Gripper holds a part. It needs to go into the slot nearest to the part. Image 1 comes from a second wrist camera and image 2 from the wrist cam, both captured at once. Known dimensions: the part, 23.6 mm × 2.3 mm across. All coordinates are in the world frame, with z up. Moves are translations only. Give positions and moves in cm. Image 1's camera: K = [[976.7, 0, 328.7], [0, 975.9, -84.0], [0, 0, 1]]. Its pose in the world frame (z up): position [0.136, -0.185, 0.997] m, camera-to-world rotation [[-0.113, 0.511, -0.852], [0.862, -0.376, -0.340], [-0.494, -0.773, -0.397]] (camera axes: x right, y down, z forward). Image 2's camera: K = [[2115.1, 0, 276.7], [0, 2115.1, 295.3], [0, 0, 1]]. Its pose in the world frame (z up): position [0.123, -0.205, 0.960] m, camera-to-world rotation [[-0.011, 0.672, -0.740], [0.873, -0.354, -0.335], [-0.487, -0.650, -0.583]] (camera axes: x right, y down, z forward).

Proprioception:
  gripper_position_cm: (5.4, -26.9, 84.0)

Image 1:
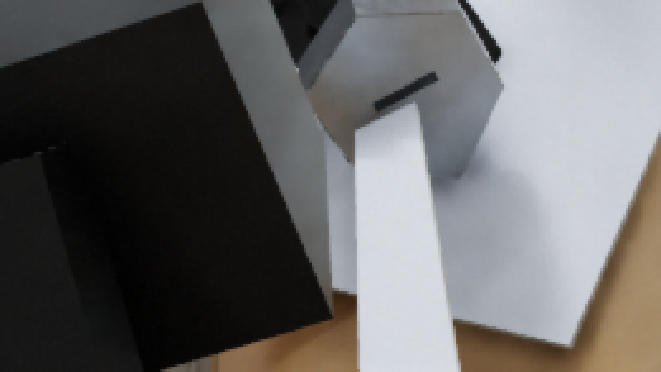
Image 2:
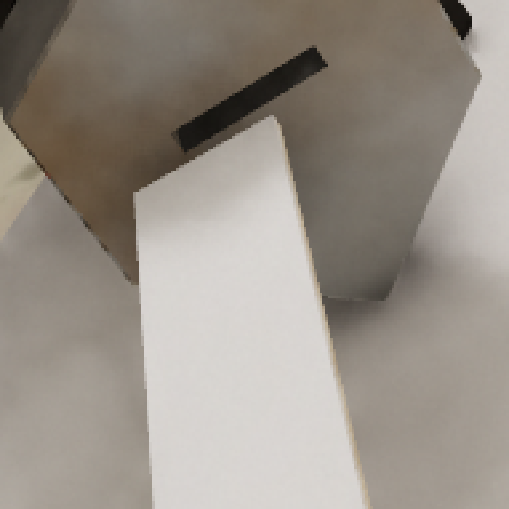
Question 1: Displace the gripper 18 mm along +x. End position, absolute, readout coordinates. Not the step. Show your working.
Now at (5.4, -26.9, 84.0)
Move by (1.8, 0.0, 0.0)
x: 5.4 + 1.8 = 7.2
y: -26.9 + 0.0 = -26.9
z: 84.0 + 0.0 = 84.0
Answer: (7.2, -26.9, 84.0)
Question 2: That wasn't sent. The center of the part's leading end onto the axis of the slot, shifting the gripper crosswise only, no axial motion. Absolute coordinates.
(5.2, -26.1, 83.7)
